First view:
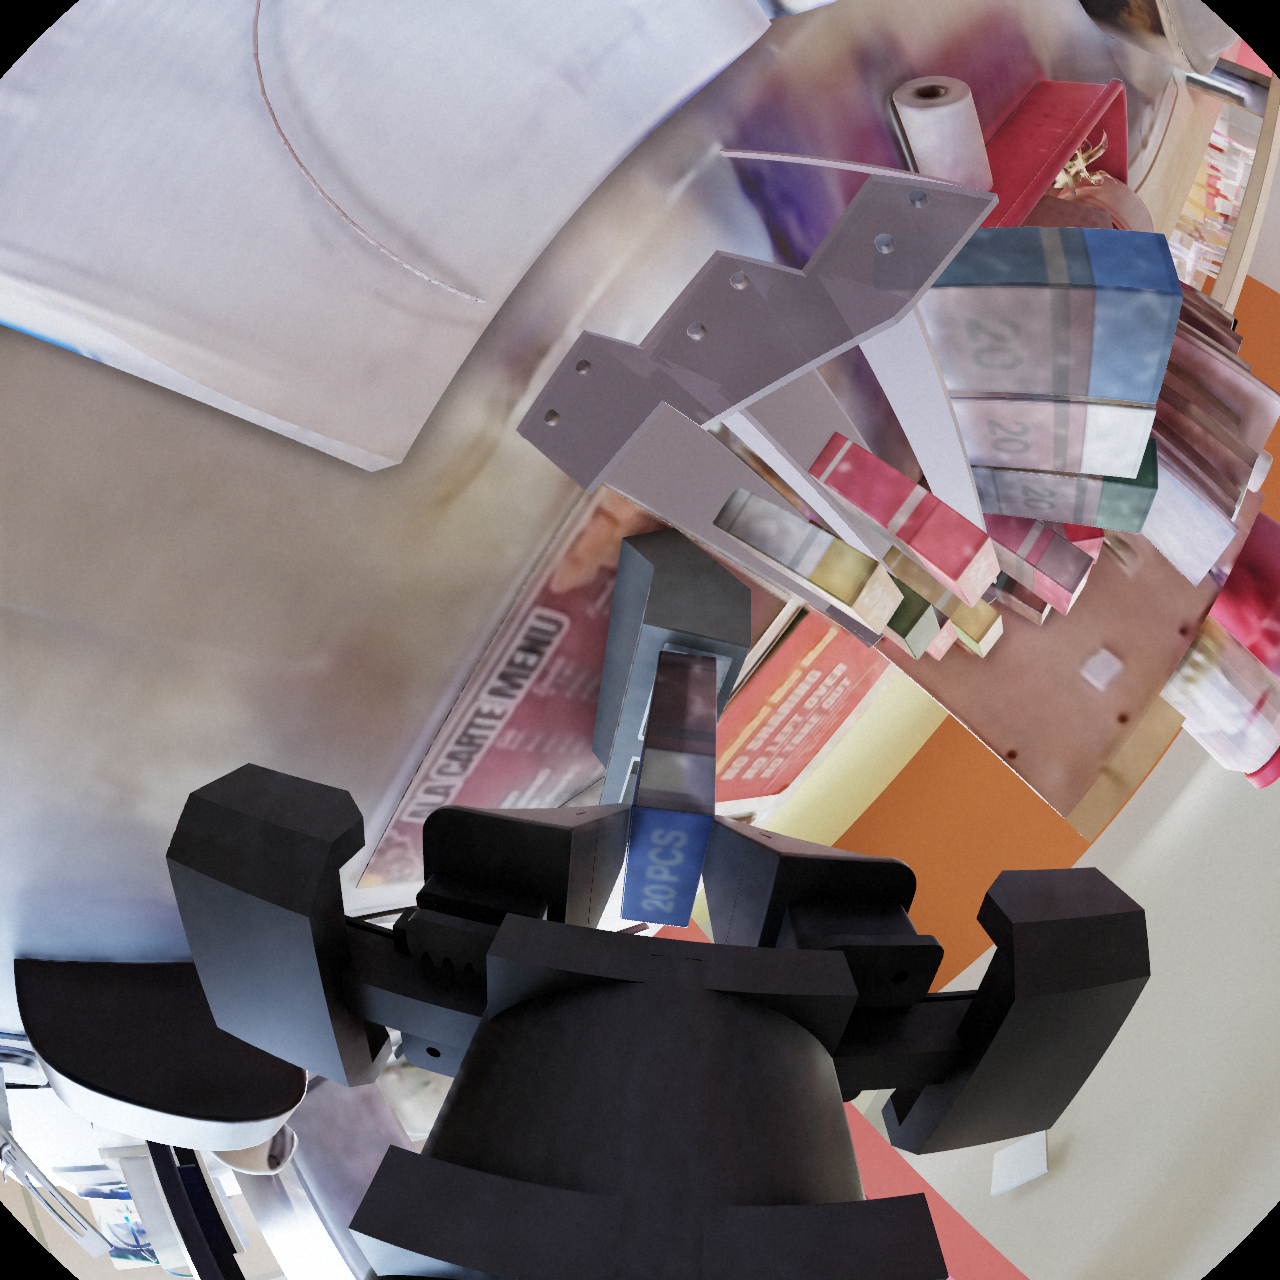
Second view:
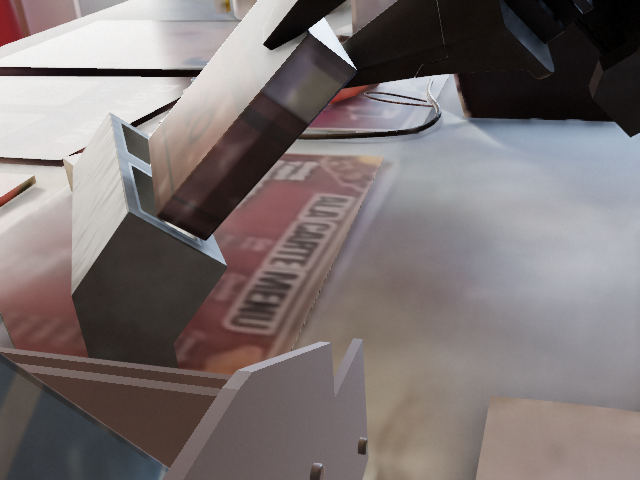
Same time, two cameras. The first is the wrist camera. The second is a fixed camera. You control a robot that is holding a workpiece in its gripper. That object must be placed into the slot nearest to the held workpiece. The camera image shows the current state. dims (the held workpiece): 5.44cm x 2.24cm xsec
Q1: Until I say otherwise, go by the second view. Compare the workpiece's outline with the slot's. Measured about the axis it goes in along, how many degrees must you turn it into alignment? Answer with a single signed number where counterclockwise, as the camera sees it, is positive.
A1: -7 degrees
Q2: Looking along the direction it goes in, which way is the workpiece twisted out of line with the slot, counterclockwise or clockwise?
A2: It's twisted 7° counterclockwise out of line.
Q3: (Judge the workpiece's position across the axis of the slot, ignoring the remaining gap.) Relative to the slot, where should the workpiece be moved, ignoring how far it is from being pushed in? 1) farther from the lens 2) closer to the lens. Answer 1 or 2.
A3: 1
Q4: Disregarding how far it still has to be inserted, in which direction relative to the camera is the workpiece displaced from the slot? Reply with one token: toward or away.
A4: toward
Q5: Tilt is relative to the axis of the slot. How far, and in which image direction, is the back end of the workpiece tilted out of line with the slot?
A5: 5° to the right
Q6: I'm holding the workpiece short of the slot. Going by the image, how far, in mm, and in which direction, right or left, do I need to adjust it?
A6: 1.4 mm, left
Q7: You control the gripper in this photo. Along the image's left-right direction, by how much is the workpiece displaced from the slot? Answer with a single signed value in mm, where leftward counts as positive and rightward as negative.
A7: -1.4 mm
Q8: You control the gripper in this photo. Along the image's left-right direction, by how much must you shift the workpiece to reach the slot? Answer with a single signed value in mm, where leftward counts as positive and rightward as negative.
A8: +1.4 mm
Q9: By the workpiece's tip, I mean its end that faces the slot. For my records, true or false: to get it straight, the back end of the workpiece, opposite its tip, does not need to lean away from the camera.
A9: False
